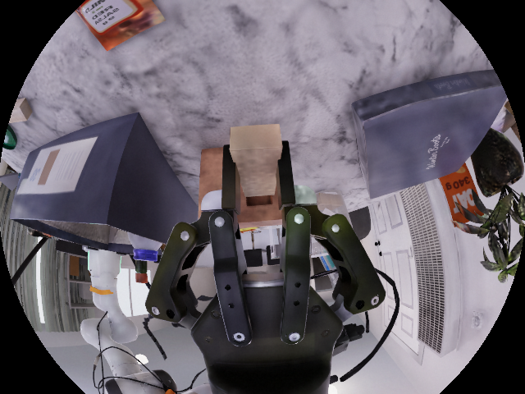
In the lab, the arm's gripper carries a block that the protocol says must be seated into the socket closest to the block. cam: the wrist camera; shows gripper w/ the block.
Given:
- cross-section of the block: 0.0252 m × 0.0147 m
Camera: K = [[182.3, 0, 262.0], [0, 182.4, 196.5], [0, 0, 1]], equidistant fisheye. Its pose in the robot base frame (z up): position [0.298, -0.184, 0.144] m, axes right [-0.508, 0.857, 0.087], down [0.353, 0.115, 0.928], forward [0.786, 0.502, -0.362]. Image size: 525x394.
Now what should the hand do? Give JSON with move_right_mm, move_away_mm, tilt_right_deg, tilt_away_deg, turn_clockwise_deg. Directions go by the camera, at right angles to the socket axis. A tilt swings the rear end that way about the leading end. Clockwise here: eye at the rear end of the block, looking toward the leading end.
{"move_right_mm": 0.5, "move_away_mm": 7.5, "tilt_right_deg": 3, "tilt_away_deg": 5, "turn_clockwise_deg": -2}
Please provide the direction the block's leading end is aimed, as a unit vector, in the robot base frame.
[0.85, 0.52, -0.08]
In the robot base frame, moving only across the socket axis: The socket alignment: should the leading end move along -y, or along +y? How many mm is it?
+y, 2 mm
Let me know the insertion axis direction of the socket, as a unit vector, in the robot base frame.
[0.88, 0.47, 0.00]
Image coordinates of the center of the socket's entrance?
[259, 197]
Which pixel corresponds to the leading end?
[259, 188]
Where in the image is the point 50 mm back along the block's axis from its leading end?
[257, 160]
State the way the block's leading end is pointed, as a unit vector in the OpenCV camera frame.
[0.01, 0.29, 0.96]
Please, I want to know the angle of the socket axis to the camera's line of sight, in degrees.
21°
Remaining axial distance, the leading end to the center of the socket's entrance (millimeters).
Unclear from this far: roughly 28 to 49 mm. A closer look would help.
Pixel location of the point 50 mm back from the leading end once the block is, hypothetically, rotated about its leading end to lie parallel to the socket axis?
[262, 154]
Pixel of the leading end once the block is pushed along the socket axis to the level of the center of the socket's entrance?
[258, 204]
